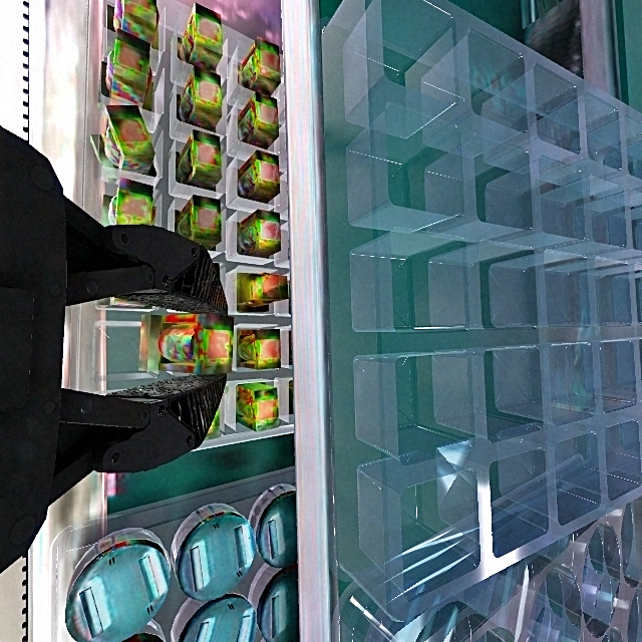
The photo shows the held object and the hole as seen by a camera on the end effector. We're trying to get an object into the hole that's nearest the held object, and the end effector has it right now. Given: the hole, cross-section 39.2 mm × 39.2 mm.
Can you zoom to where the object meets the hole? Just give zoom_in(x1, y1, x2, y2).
zoom_in(40, 270, 250, 480)
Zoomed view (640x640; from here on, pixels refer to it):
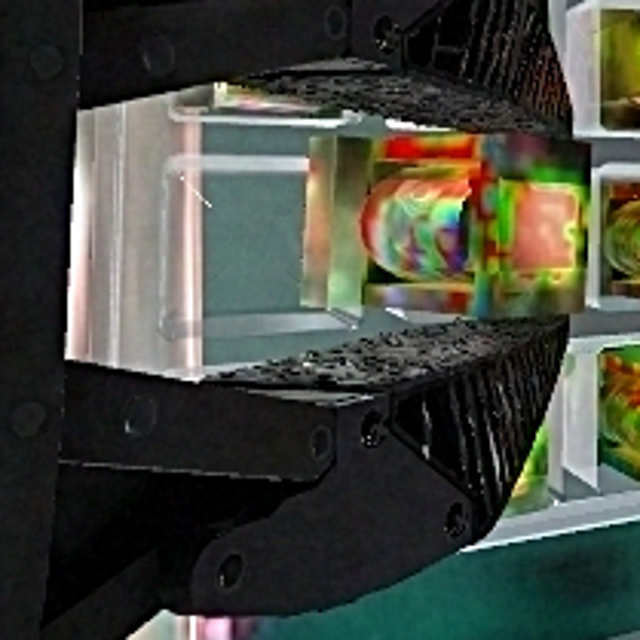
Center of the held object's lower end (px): [375, 221]
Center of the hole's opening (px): [267, 245]
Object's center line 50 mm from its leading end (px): [539, 225]
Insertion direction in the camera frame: [-0.56, 0.05, 0.82]
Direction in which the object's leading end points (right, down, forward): [-0.84, 0.02, 0.55]
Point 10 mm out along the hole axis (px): [272, 246]

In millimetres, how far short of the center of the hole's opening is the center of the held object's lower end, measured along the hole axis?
Unclear when looking along the axis: probably 29 to 57 mm. A look from the side would settle it.
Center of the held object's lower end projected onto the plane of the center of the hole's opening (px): [347, 220]

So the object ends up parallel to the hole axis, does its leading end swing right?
Yes

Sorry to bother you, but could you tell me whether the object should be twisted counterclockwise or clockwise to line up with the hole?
Counterclockwise

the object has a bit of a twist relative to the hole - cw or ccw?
cw

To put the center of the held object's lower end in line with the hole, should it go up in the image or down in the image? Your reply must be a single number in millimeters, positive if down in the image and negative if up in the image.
5.5

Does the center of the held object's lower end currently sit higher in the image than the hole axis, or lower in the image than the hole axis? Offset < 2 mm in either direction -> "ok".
Higher
